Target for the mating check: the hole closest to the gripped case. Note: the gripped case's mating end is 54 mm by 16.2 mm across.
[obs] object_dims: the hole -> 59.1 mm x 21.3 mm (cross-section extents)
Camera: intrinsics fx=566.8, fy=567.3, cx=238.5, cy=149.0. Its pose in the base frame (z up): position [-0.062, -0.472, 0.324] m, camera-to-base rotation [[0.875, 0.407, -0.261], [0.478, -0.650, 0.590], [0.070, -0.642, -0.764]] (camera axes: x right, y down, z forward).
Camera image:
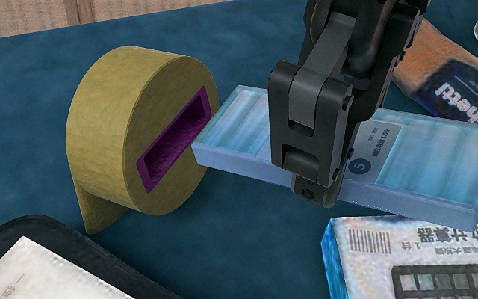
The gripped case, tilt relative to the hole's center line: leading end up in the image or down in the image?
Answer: down
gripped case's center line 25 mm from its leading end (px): x=255, y=130
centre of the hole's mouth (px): x=177, y=137

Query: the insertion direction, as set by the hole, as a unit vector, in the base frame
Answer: [-0.97, 0.00, -0.25]

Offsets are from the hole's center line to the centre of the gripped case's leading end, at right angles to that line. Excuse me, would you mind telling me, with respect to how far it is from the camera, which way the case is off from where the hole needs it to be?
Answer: Too far from the camera

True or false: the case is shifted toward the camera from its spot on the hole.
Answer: False
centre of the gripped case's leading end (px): x=217, y=122
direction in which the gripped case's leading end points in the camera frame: [-0.85, -0.19, 0.49]

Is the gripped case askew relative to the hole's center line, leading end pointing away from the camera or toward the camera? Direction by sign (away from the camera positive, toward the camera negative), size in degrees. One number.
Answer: 3

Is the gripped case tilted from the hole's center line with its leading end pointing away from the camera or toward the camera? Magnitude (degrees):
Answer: 3° away

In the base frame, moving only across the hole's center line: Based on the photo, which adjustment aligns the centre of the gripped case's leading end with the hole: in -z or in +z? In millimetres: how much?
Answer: 7.5 mm -z

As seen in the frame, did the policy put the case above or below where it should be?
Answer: Above

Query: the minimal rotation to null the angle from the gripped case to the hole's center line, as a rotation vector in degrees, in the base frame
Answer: [0, 3, 0]
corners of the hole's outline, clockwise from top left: x=199, y=93, x=206, y=120, x=153, y=184, x=142, y=157

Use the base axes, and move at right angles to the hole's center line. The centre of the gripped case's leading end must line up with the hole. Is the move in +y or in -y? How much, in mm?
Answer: 11.8 mm -y
